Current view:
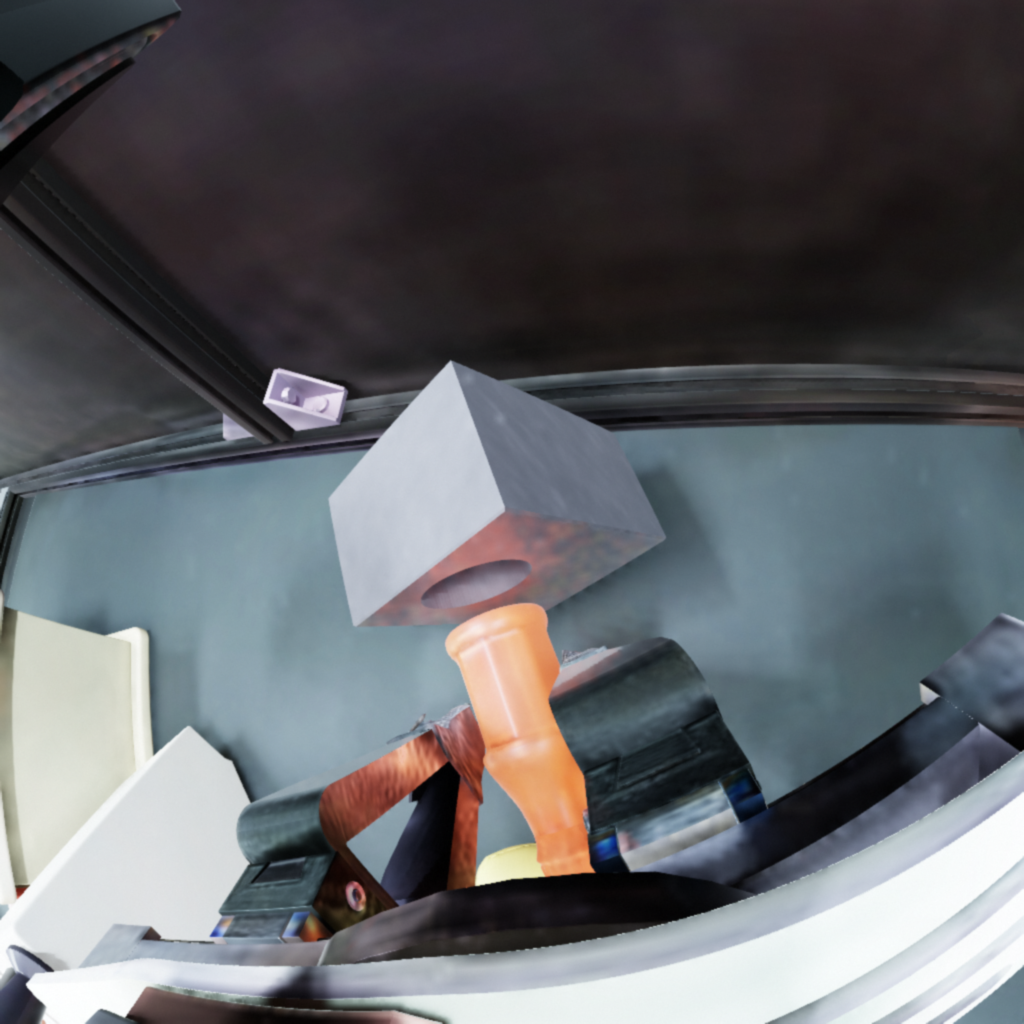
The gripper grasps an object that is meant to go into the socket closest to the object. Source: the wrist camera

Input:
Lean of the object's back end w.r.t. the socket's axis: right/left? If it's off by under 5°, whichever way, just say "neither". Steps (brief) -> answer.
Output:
Leading end at [493, 624]
50 mm back along its center line: [554, 789]
If it were straight, that would be at [551, 790]
The difference has a component of 3.3 px right
At about 3.75 px/mm, that's 3.3 / 3.75 = 0.9 mm
Its back end leans asin(0.9 / 50) = 1° that way, so its leading end points left
Answer: neither
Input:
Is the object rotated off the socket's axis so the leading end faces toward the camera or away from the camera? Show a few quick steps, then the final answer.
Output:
If it were straight, the object would be seen about 76° from end-on
It's seen about 73° from end-on
Its back end leans 76 - 73 = 3° toward the camera, so its leading end points away from the camera
Answer: away
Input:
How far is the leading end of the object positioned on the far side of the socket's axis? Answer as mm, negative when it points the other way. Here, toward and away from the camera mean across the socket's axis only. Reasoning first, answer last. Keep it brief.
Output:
Leading end at [493, 624], socket at [476, 586]
Gap along the axis ≈ 9.1 mm
Pushed straight in, it lands at [484, 595]
Its miss has a component of 11.6 px away from the camera
Scale that way ≈ 1.08 px/mm
Offset = 11.6 / 1.08 = 10.7 mm
Answer: 10.7
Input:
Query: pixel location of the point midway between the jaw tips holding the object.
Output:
[523, 693]
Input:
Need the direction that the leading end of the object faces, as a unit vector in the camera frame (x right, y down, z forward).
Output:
[-0.33, -0.82, 0.47]
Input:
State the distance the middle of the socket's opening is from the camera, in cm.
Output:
14.0 cm
